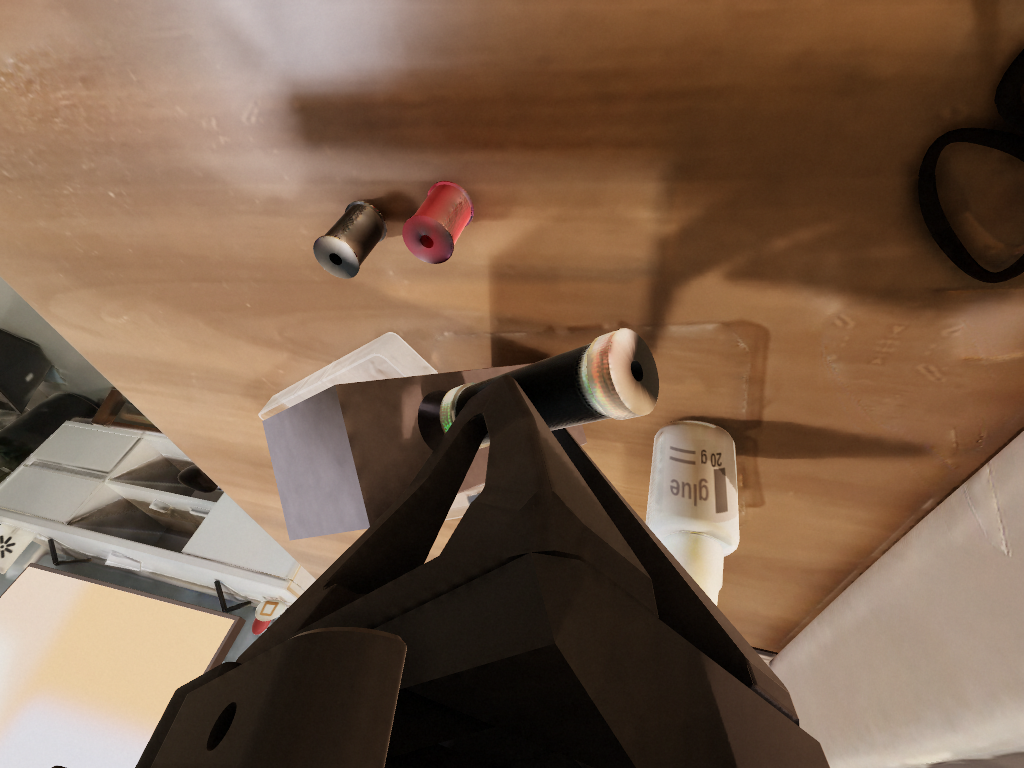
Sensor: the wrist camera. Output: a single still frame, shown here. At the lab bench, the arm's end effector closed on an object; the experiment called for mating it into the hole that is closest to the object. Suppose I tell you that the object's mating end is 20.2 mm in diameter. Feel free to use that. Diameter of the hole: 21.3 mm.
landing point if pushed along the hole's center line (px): (452, 422)
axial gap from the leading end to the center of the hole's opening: 5.6 mm
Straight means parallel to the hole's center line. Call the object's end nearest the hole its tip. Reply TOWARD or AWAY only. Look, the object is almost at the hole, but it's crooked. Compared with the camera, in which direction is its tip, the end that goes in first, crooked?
AWAY
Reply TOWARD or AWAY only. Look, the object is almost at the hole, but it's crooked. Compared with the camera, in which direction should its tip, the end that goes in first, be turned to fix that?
TOWARD
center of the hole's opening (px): (444, 423)
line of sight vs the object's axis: 40.6°
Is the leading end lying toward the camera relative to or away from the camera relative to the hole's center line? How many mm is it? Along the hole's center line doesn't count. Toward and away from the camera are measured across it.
away, 3.3 mm
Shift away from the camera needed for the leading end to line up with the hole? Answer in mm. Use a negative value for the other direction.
-3.3
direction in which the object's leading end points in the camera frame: [-0.70, 0.22, 0.68]
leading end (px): (464, 418)
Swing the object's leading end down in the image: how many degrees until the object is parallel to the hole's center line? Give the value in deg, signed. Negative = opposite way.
1.5
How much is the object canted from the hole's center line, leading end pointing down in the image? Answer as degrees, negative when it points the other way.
-1.5
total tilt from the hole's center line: 5.7°
